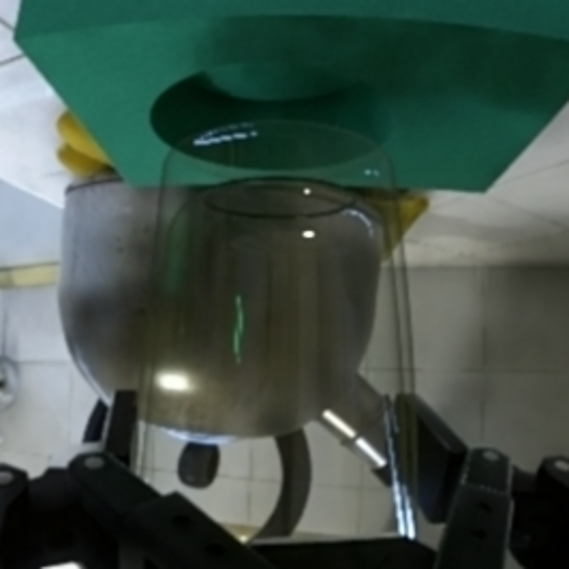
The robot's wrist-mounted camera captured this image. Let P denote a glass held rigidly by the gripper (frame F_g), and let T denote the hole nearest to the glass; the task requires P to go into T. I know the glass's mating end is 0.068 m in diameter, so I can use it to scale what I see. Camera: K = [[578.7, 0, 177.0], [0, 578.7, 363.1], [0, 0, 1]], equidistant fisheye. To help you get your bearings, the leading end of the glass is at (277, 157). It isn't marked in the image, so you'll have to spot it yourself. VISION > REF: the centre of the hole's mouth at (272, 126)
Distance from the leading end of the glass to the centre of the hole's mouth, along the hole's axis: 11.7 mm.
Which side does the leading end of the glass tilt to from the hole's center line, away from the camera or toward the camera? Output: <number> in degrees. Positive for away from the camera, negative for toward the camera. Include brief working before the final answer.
If it were straight, the glass would be seen about 67° from end-on
It's seen about 71° from end-on
Its tail end leans 71 - 67 = 4° away from the camera, so its leading end points toward the camera
Final answer: -4
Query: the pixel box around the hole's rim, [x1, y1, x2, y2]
[149, 61, 394, 170]
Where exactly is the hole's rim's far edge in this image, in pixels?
(273, 170)
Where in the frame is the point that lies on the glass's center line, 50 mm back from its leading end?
(278, 336)
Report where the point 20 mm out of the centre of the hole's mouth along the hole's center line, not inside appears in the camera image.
(272, 189)
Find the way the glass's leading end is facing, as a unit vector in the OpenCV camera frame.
[0.02, -1.00, -0.03]
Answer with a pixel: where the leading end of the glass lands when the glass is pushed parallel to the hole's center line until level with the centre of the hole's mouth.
(277, 120)
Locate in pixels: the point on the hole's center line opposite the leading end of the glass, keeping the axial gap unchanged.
(272, 162)
